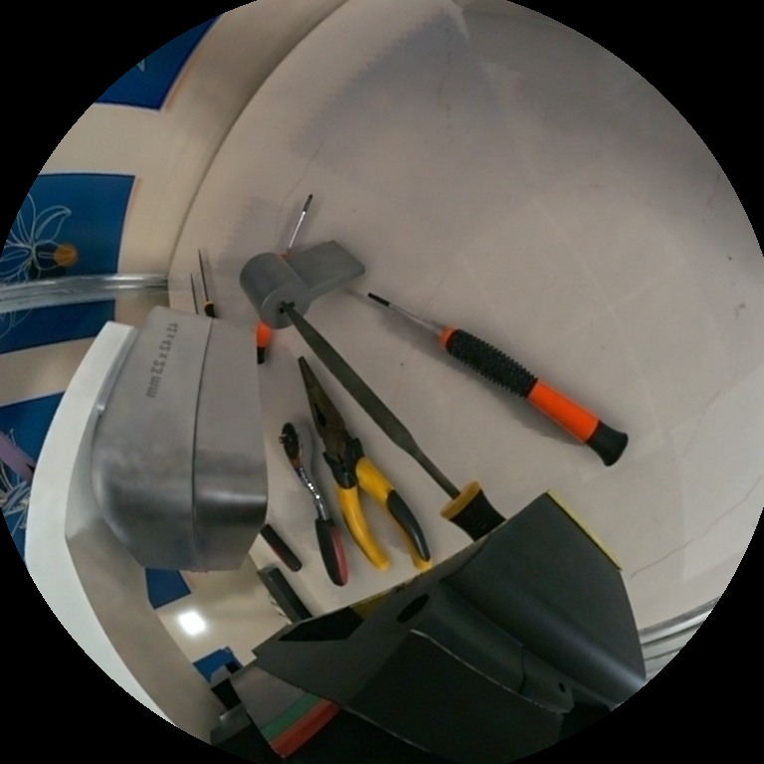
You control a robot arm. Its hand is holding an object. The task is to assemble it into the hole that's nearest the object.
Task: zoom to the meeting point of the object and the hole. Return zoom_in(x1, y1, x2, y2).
zoom_in(250, 260, 350, 360)
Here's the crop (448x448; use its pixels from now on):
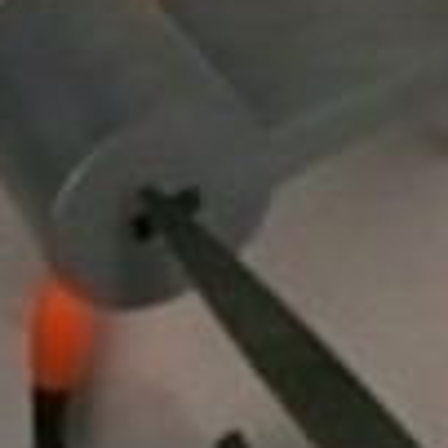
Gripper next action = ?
Swing the object's tail end 2.8° to the left, pivoting on its leading end. Shift the object 10 mm away from the viewer. Then guide it straight in.
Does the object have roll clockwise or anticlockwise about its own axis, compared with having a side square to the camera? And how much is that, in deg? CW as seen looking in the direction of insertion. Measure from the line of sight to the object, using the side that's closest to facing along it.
Hard to tell from this view: somewhere between 20.0° clockwise and 10.0° anticlockwise. A closer look or another angle would help.
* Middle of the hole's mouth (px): [166, 213]
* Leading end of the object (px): [144, 190]
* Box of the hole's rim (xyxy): [128, 182, 204, 245]
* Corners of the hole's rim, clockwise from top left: [128, 218], [197, 182], [204, 209], [137, 245]
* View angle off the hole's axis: 47.1°
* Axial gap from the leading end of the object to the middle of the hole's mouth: 4 mm
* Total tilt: 2.8°
